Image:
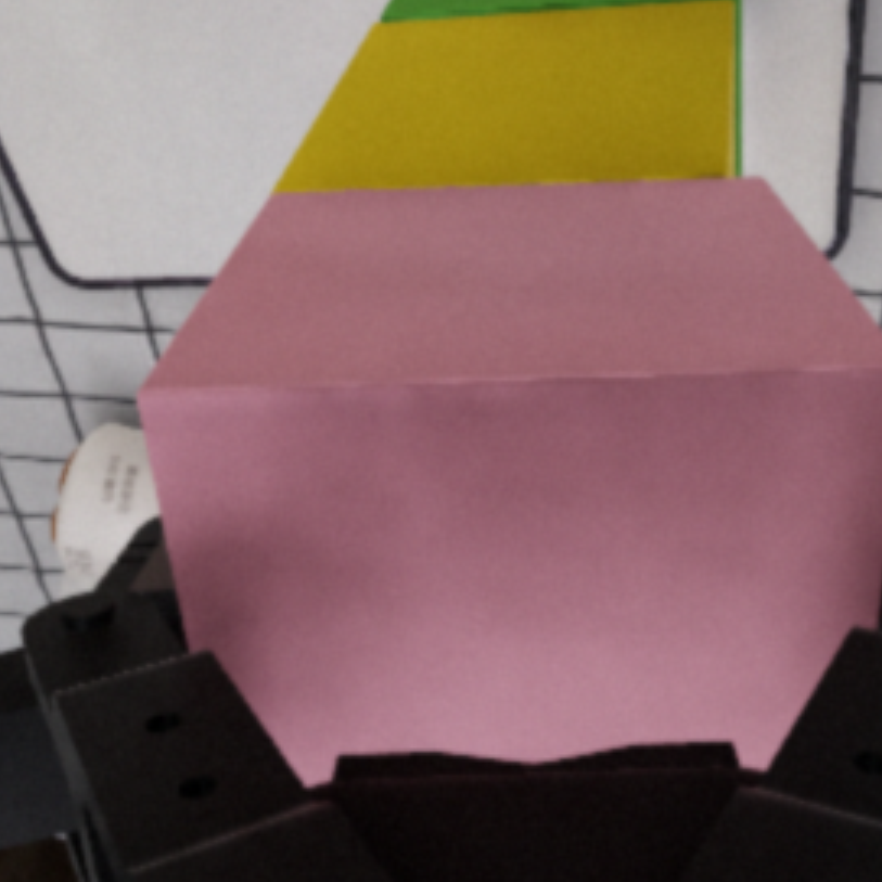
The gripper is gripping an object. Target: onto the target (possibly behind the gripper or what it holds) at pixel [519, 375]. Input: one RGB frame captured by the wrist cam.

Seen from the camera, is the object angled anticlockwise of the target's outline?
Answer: No

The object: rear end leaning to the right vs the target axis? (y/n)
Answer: Yes

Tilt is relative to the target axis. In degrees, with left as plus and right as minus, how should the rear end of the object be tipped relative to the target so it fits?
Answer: +6°

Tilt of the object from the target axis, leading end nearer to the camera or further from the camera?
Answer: Further

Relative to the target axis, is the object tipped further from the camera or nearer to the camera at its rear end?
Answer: Nearer

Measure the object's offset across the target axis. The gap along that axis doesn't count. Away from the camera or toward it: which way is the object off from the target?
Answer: toward

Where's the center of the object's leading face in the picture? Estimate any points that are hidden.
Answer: (525, 409)

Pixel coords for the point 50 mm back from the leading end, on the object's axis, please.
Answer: (531, 587)

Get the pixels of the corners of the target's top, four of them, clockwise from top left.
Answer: (264, 192), (731, 172), (734, 530), (362, 526)

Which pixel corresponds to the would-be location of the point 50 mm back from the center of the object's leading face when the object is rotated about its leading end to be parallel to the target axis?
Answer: (467, 661)

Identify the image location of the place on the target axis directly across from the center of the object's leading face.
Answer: (504, 436)
